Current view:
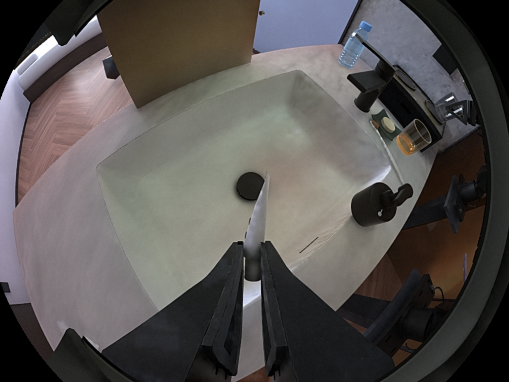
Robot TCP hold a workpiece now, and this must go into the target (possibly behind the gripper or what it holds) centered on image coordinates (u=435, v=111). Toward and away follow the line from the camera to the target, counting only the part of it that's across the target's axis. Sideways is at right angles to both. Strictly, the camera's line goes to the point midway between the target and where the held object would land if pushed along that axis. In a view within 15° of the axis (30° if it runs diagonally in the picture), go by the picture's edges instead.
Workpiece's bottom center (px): (439, 112)
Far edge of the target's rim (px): (437, 109)
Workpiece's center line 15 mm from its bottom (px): (442, 110)
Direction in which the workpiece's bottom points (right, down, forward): [-0.19, 0.16, 0.97]

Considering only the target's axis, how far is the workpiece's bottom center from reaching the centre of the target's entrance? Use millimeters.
Can't tell exactly from this far: about 0 to 31 mm. A closer look would settle it.
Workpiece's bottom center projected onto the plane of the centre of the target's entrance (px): (436, 115)
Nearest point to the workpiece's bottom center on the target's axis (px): (438, 108)

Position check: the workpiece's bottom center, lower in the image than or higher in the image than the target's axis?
Lower
